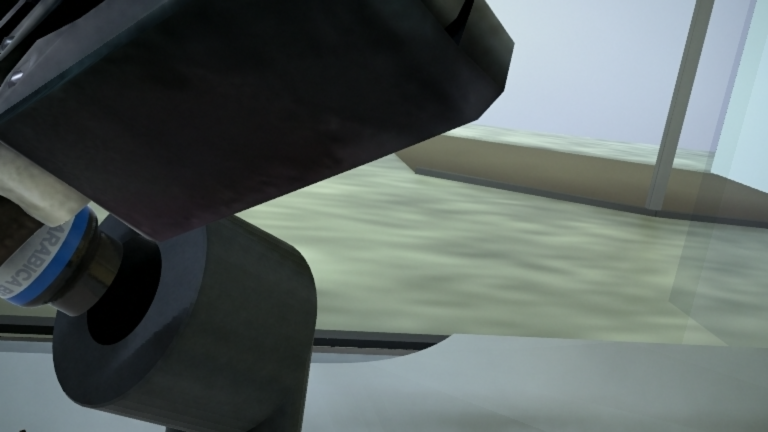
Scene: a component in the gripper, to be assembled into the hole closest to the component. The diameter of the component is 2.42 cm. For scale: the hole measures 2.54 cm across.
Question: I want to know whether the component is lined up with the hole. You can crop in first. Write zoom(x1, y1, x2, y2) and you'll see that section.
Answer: zoom(0, 190, 220, 410)
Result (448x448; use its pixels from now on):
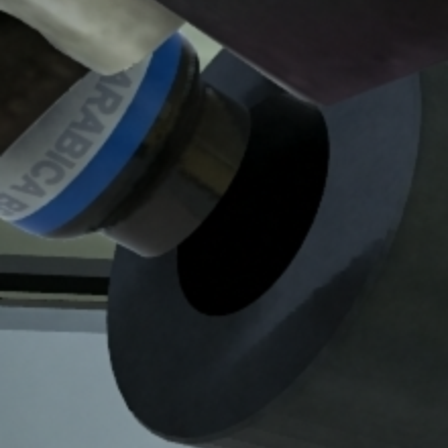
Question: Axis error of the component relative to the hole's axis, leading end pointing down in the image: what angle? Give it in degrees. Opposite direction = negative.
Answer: 8
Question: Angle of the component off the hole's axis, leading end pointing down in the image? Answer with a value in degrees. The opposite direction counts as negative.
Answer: 8
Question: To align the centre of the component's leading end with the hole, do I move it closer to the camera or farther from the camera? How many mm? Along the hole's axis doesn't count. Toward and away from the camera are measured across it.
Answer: 1.9 mm farther
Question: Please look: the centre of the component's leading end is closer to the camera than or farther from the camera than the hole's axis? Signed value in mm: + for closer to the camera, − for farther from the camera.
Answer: 1.9
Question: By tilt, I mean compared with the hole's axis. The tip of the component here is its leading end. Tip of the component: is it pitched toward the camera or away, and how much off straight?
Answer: Toward, 6°
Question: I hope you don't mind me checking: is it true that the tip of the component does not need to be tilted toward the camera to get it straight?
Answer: Yes
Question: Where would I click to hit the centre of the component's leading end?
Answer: (191,178)
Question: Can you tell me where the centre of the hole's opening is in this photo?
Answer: (250,201)
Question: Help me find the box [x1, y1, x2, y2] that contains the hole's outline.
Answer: [177, 92, 329, 315]
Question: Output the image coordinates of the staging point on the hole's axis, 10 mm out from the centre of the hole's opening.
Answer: (170,170)
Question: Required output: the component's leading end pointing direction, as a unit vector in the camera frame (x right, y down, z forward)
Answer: [0.61, 0.53, 0.59]
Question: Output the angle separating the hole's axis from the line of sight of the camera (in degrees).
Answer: 59
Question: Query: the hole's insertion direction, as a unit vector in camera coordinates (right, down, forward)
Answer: [0.59, 0.39, 0.71]
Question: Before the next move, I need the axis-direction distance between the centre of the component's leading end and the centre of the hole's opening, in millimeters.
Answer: 8.5
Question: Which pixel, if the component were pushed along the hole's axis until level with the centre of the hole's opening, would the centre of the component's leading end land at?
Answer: (259,204)
